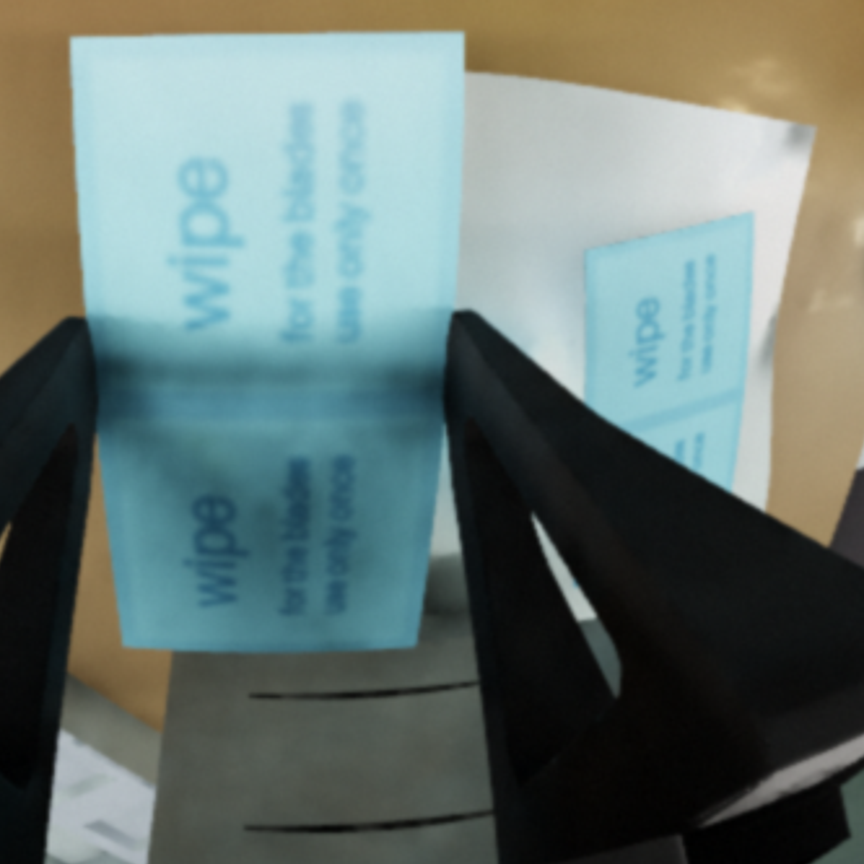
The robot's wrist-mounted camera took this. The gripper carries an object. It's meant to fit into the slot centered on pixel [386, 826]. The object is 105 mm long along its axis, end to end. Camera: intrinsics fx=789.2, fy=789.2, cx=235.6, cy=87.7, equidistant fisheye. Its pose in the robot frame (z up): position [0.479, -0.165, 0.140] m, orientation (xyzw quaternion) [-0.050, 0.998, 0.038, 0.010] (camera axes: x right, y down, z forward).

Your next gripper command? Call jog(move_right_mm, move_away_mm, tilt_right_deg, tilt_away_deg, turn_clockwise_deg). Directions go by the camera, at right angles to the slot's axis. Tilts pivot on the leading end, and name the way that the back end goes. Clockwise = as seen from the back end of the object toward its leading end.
jog(24.7, -21.4, 1, -10, 0)
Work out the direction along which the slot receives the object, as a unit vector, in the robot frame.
[-0.12, 0.97, -0.22]
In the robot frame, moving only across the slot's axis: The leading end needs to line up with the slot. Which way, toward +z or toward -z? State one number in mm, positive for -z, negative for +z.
-24.5
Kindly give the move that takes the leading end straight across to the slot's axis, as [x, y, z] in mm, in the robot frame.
[-21.4, 2.7, 24.5]
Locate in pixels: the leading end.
(269, 651)
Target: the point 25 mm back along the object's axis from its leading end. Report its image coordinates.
(270, 550)
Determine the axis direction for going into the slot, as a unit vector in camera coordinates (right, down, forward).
[0.03, 0.96, 0.29]
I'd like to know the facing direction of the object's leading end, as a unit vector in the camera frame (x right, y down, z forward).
[0.02, 0.99, 0.12]
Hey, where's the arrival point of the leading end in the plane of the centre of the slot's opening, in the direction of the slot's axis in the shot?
(270, 726)
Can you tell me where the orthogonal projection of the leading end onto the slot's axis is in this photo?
(406, 765)
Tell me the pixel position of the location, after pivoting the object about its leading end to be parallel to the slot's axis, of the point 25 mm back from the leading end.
(268, 569)
